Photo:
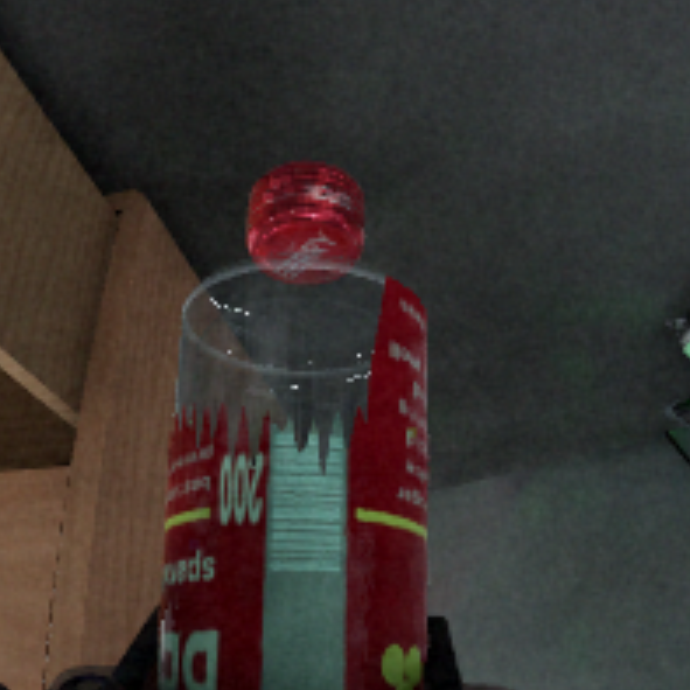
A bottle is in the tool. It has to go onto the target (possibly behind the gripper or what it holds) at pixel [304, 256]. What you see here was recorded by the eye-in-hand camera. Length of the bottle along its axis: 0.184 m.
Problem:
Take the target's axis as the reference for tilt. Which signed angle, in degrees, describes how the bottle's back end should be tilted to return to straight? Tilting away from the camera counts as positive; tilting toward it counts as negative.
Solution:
-5°
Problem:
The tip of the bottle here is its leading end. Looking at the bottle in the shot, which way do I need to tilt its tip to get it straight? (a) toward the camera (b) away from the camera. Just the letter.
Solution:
b
